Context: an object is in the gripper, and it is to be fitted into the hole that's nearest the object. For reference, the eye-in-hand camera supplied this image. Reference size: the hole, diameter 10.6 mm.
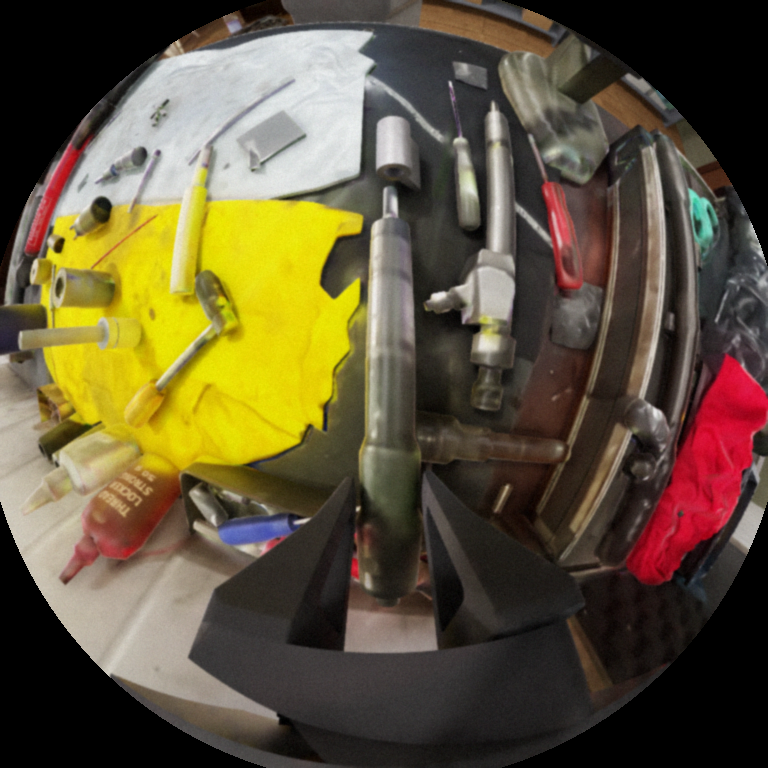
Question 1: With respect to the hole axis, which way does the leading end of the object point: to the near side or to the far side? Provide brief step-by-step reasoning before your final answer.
If it were straight, the object would be seen about 61° from end-on
It's seen about 45° from end-on
Its back end leans 61 - 45 = 16° to the near side, so its leading end points to the far side
Answer: Far side

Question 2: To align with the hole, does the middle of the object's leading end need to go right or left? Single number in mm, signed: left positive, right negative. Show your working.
Leading end at (390, 189), hole at (394, 172)
Gap along the axis ≈ 10.1 mm
Pushed straight in, it lands at (390, 175)
Its miss has a component of 3.8 px left
Scale that way ≈ 1.83 px/mm
Offset = 3.8 / 1.83 = 2.1 mm
Answer: -2.1

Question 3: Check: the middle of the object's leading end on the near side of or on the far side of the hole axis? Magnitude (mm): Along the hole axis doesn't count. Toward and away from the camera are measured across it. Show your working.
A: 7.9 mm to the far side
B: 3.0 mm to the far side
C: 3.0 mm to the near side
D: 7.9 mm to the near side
Leading end at (390, 189), hole at (394, 172)
Gap along the axis ≈ 10.1 mm
Pushed straight in, it lands at (390, 175)
Its miss has a component of 2.7 px to the far side
Scale that way ≈ 0.89 px/mm
Offset = 2.7 / 0.89 = 3.0 mm
Answer: B

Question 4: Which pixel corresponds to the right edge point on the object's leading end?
(397, 189)

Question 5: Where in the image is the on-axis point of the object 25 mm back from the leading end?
(390, 223)

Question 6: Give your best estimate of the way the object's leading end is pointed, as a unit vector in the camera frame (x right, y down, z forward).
[0.00, -1.00, 0.08]

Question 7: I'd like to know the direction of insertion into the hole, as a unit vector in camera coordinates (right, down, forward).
[0.00, -0.98, -0.19]

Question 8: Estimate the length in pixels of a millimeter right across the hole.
1.9

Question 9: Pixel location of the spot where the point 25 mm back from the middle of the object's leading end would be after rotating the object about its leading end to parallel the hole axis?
(390, 229)
